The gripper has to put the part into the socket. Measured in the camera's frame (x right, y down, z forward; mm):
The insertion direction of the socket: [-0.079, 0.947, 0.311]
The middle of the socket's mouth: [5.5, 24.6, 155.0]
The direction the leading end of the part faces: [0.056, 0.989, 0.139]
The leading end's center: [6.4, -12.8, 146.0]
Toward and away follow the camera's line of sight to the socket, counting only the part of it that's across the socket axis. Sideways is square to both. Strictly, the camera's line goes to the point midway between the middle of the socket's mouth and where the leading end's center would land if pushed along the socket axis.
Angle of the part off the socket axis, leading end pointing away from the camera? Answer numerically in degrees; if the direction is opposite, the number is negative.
-10
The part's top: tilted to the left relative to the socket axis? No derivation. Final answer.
Yes
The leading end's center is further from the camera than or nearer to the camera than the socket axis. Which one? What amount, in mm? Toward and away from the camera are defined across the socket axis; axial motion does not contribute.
Further, 3 mm
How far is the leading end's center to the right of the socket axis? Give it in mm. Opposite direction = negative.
-2
